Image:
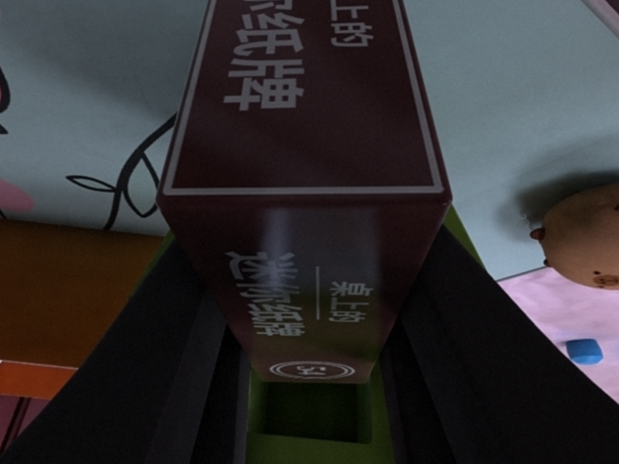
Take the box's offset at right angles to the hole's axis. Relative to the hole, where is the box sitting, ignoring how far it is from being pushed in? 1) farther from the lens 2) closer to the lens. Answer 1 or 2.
1
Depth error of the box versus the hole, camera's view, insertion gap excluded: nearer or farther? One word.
farther
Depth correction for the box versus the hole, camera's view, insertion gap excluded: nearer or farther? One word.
nearer
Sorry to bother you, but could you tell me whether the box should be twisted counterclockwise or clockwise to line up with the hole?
Clockwise
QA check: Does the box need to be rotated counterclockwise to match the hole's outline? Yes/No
No
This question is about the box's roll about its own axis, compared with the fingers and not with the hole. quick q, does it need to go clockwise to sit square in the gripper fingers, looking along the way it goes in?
no
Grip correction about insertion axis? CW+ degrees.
-3°
